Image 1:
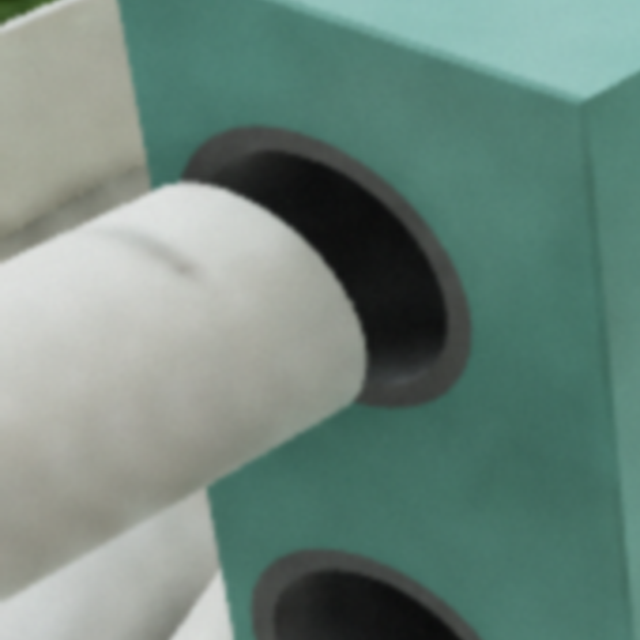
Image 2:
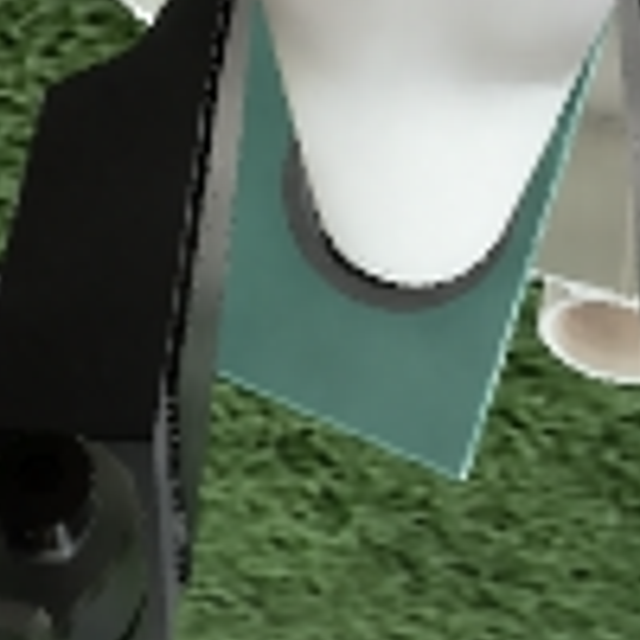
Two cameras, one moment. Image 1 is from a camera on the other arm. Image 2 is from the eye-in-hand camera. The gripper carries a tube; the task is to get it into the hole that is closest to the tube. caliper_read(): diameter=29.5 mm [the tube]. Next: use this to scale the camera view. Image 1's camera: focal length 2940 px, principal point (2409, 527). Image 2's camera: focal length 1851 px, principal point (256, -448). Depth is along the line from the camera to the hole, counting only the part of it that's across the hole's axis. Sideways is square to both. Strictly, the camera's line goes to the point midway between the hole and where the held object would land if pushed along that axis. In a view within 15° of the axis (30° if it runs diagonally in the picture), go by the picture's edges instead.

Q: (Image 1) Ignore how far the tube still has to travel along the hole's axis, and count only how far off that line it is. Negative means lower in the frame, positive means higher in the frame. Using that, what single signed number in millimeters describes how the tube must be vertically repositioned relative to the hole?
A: -1 mm
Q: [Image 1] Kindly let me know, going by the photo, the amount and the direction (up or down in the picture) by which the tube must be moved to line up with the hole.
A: Down, 1 mm
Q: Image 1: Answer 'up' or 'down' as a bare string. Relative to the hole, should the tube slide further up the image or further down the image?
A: down
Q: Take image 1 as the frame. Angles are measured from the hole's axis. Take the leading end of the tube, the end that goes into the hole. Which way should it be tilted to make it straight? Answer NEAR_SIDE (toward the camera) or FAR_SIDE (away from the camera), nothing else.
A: FAR_SIDE
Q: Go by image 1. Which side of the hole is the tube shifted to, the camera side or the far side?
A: The far side, 2 mm.
